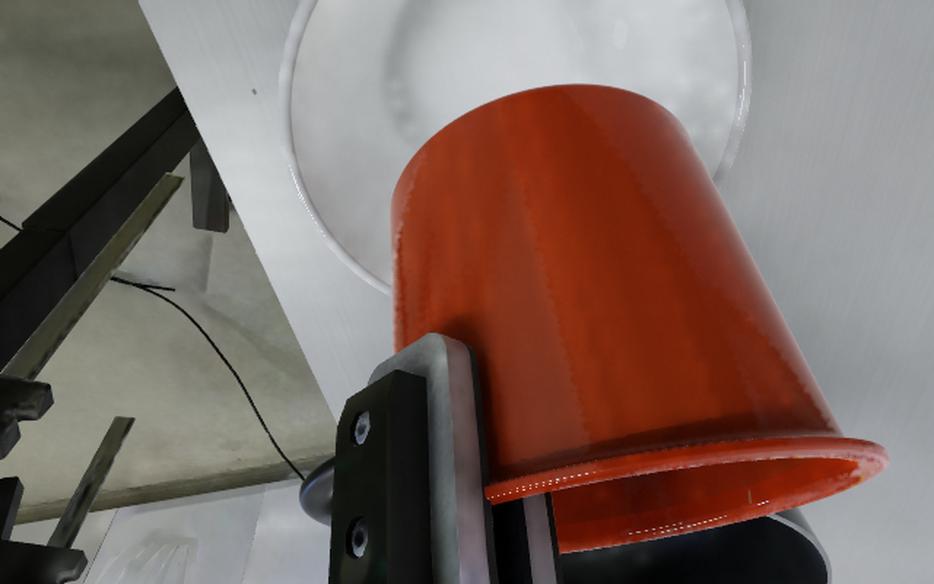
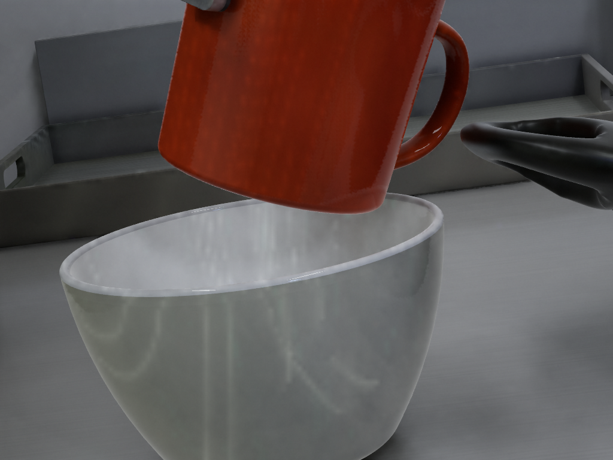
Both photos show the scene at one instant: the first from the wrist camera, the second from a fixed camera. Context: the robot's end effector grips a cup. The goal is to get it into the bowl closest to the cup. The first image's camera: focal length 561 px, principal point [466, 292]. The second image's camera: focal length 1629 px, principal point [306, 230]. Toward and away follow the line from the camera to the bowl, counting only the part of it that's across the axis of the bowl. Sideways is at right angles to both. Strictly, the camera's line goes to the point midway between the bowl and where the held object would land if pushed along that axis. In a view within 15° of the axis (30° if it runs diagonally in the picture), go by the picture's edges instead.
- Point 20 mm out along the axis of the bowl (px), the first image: [529, 175]
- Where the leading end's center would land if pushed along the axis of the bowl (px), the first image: [527, 173]
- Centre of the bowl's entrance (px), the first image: [517, 145]
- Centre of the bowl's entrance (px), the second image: [251, 236]
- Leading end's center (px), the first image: [539, 202]
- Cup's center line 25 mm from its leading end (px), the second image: [287, 108]
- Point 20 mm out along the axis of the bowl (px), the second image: [242, 178]
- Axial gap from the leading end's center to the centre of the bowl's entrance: 18.4 mm
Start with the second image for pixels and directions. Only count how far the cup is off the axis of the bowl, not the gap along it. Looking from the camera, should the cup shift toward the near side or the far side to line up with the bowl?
Near side
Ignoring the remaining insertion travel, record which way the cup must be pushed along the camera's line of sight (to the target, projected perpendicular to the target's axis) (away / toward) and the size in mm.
Toward, 1.1 mm
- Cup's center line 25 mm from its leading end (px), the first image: [558, 281]
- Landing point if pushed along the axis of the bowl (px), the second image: [277, 231]
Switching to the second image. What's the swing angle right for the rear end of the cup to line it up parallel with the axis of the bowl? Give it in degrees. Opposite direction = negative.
-22
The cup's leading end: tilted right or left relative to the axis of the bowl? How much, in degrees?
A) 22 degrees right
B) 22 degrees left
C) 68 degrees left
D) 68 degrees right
B
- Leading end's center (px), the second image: [269, 179]
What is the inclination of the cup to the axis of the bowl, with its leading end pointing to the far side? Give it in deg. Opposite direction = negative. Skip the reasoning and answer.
3
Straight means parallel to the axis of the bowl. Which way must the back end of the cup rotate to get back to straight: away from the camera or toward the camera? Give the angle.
Away from the camera, 3°
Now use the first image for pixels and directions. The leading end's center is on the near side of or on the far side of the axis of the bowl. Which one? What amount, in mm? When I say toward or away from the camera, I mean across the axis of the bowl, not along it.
Far side, 9.2 mm
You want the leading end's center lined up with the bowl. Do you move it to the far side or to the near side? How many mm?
Near side, 9.2 mm
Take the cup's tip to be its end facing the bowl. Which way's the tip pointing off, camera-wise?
Toward the camera.
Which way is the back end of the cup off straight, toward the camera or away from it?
Away from the camera, by 21°.
